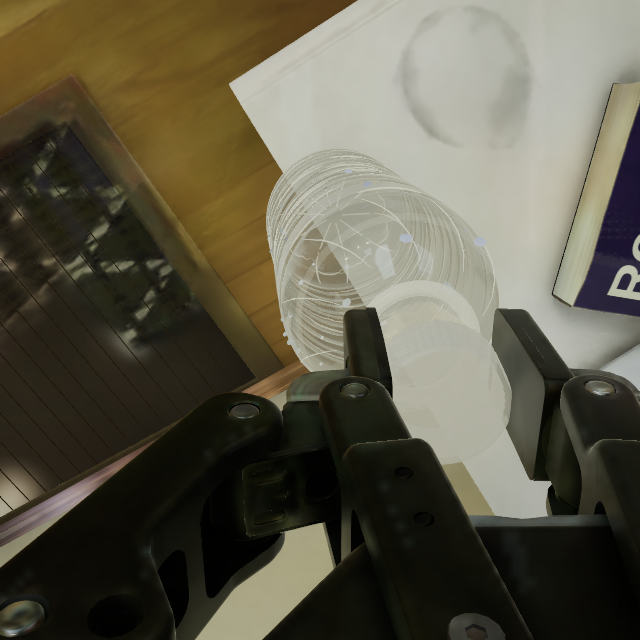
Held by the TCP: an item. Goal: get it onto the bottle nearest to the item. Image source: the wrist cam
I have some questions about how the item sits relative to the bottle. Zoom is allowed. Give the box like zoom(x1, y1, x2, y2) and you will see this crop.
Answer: zoom(320, 270, 530, 480)
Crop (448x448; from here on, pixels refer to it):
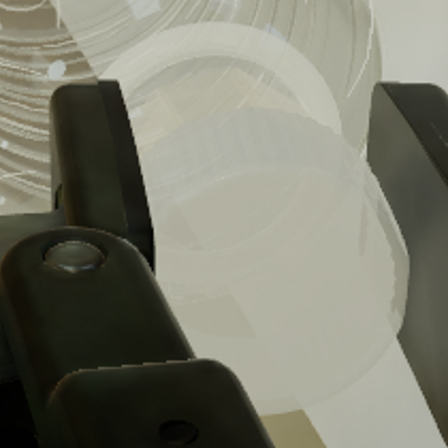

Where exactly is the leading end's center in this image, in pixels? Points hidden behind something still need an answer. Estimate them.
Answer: [246, 233]

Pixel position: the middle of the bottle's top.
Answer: [233, 198]

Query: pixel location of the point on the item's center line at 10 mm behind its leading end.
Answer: [261, 279]

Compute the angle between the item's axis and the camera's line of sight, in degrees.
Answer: 29°

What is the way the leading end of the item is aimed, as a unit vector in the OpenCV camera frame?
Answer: [0.00, -0.39, 0.92]

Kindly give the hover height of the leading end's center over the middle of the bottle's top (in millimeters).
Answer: 4.5 mm

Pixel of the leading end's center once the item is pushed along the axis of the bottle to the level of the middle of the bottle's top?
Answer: [236, 216]

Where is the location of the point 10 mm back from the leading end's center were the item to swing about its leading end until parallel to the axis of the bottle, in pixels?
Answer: [271, 272]

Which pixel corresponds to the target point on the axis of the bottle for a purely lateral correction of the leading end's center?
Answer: [243, 214]

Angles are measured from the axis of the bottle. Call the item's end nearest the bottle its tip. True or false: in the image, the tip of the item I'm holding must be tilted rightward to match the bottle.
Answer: False

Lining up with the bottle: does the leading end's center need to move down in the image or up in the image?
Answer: Up

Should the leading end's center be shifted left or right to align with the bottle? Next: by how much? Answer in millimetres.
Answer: Left, 0.4 mm

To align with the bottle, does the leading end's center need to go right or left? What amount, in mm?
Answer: Left, 0.4 mm

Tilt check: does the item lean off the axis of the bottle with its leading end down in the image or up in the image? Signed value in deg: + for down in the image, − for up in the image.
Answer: -4

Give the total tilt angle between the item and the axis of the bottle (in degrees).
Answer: 7°
